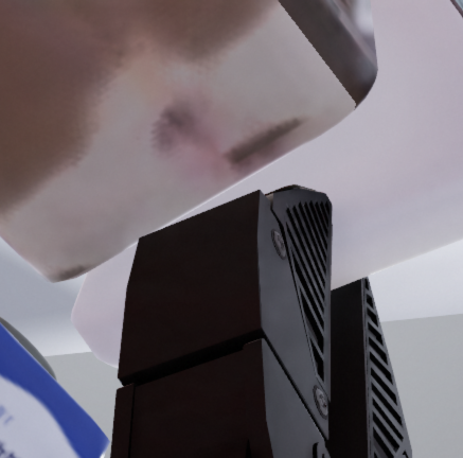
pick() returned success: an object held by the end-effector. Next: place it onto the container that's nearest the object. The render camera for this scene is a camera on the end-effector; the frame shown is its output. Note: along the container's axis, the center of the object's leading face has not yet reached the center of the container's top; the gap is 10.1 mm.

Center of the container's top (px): x=228, y=85
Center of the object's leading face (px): x=253, y=114
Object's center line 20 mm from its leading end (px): x=281, y=167
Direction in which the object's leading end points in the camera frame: [-0.46, -0.79, -0.41]
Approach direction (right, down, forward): [-0.58, -0.72, -0.39]
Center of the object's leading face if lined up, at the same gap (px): x=246, y=110
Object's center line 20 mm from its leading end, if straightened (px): x=289, y=163
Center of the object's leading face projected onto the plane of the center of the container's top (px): x=234, y=88

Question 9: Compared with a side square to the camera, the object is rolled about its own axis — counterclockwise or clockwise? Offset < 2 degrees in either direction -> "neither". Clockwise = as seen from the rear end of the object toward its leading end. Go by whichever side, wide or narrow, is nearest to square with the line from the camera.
Counterclockwise

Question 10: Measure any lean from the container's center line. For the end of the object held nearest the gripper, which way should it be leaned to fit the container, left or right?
right

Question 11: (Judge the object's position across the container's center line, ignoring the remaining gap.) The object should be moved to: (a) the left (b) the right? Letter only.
a

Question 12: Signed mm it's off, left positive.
-0.9 mm

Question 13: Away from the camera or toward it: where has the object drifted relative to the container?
Toward it

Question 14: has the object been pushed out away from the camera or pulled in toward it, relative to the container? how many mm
pulled in toward the camera, 7.2 mm

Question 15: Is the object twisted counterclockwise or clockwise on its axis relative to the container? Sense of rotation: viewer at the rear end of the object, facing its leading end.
Clockwise
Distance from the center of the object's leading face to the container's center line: 7.2 mm
